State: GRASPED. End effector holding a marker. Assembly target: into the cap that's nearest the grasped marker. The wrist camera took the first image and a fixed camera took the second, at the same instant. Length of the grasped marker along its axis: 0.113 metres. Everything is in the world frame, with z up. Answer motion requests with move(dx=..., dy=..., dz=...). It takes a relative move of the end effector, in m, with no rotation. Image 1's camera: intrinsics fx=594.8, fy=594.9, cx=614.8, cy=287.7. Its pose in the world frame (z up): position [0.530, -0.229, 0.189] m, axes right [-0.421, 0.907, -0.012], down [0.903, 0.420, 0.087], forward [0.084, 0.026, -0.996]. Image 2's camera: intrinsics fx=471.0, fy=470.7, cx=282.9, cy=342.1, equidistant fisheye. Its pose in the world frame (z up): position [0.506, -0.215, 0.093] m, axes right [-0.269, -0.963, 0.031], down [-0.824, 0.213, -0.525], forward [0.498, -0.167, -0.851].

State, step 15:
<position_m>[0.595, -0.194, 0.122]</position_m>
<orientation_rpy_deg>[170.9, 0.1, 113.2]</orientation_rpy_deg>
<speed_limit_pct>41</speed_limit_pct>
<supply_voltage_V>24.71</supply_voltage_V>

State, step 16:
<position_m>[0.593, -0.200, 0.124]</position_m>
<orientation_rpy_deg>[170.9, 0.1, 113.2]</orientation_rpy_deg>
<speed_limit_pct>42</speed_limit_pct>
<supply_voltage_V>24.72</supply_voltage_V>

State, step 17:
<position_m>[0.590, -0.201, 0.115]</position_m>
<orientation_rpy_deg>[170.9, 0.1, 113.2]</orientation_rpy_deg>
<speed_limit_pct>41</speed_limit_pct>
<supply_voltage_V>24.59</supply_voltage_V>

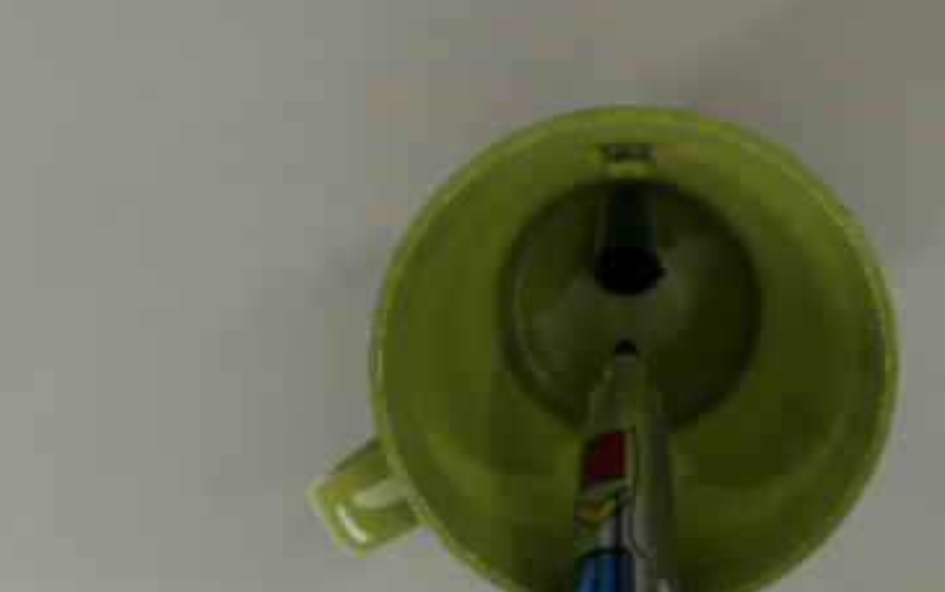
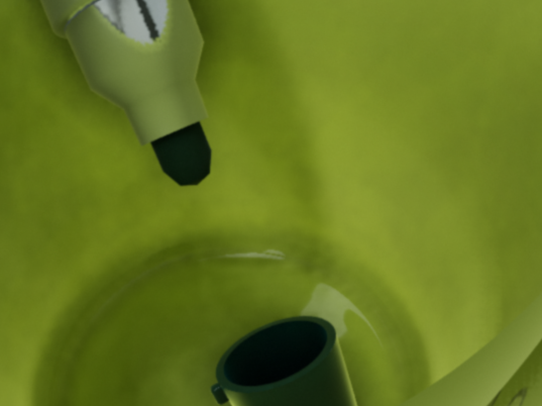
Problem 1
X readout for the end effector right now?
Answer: 0.590
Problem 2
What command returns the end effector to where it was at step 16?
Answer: move(dx=0.003, dy=0.001, dz=0.009)
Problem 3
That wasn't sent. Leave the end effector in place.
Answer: move(dx=0.000, dy=0.000, dz=0.000)
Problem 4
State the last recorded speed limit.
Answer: 41%
